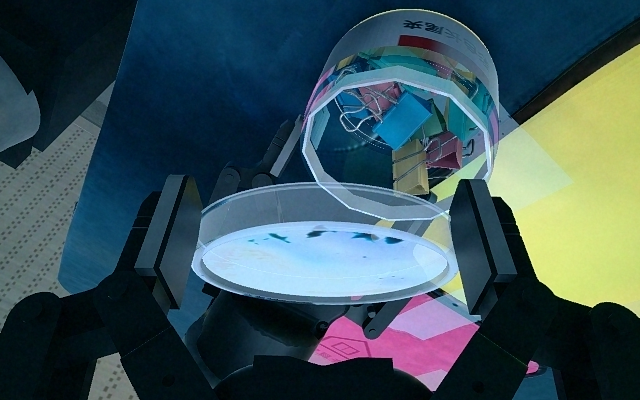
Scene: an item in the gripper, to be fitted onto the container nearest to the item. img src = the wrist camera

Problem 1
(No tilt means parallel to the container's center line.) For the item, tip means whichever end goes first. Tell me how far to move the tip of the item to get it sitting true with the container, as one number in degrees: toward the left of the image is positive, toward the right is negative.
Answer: -14°
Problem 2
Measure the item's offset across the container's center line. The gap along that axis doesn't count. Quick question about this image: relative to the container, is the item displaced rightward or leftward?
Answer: It's displaced leftward.
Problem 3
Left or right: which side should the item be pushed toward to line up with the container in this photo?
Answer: right
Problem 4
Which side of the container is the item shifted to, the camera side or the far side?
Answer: The camera side, 7.5 mm.
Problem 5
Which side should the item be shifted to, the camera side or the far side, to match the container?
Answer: The far side, 7.5 mm.
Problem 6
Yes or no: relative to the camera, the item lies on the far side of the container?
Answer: No
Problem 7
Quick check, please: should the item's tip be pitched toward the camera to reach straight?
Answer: No
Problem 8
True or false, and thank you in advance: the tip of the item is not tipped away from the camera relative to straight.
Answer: True
